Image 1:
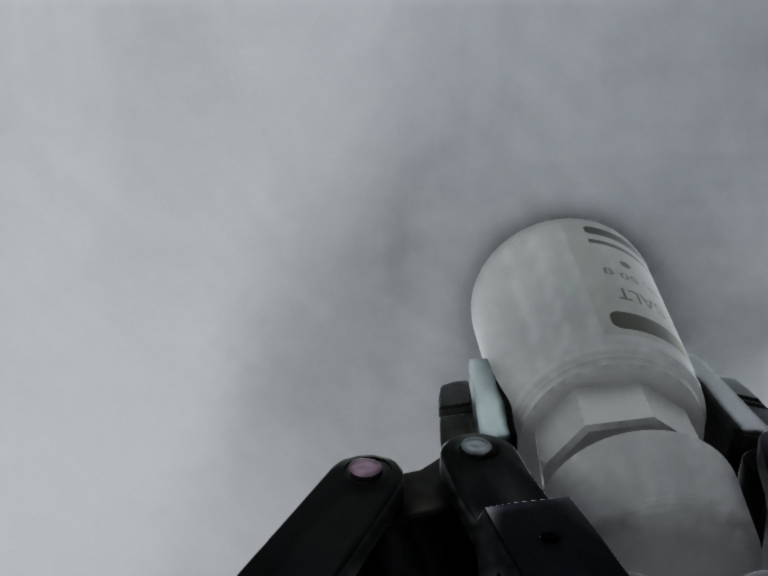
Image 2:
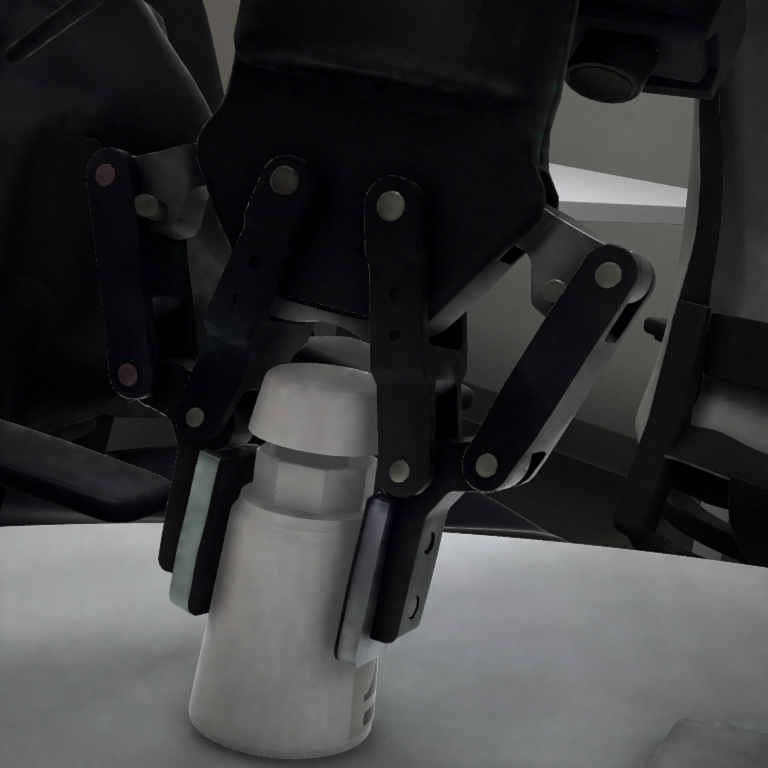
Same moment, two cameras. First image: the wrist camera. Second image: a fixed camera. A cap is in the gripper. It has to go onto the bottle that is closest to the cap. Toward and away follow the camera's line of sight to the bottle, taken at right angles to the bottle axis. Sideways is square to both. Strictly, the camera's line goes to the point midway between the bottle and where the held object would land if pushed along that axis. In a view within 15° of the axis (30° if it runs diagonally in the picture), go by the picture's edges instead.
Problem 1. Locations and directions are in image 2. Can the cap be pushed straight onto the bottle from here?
Not yet. Move the cap 2 mm away from the camera. Then guide it straight on.
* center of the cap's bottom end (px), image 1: (636, 514)
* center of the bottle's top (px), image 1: (624, 483)
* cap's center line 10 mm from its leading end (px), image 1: (654, 561)
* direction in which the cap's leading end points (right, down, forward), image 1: [0.03, -0.44, 0.90]
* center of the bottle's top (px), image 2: (318, 453)
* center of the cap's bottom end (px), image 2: (320, 436)
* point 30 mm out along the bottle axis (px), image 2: (334, 326)
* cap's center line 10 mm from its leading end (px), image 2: (327, 393)
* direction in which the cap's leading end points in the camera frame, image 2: [-0.16, 0.97, 0.20]
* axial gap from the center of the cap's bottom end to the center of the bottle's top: 5 mm
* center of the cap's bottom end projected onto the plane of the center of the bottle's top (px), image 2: (318, 456)
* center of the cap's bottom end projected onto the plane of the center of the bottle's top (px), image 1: (629, 493)
